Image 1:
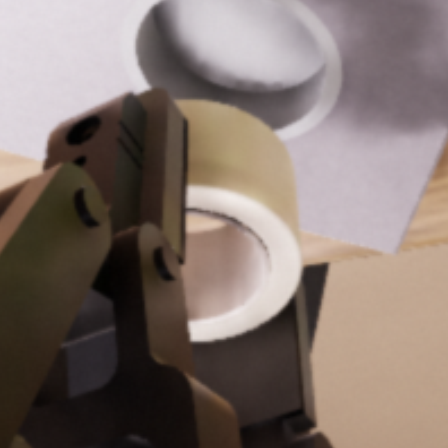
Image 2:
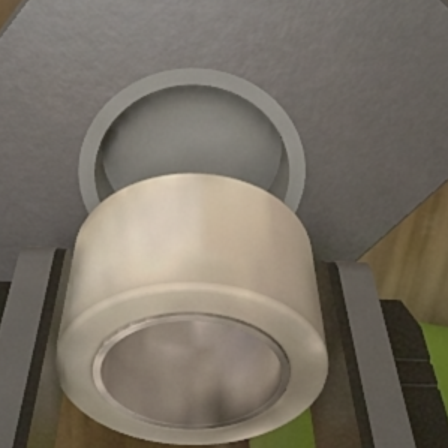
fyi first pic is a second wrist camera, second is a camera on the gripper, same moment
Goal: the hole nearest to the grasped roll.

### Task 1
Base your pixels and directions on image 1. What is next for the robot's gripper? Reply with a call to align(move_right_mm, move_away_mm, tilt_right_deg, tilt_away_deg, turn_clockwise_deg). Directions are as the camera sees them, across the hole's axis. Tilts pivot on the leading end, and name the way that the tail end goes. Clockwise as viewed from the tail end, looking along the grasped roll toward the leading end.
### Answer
align(0.3, -0.6, -11, 10, 0)
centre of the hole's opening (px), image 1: (229, 64)
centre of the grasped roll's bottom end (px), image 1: (189, 181)
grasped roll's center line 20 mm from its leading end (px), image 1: (187, 258)
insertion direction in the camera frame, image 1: [0.27, -0.68, 0.68]
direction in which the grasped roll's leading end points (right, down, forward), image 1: [0.05, -0.61, 0.79]
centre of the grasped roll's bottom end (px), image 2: (192, 260)
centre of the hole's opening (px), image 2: (192, 178)
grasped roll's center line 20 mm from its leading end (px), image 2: (191, 360)
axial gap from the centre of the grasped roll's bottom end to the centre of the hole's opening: 33.4 mm
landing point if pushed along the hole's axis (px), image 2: (191, 175)
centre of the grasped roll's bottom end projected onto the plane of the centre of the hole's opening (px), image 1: (227, 65)

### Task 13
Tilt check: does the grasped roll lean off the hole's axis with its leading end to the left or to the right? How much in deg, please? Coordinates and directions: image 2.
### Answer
right, 1.6°
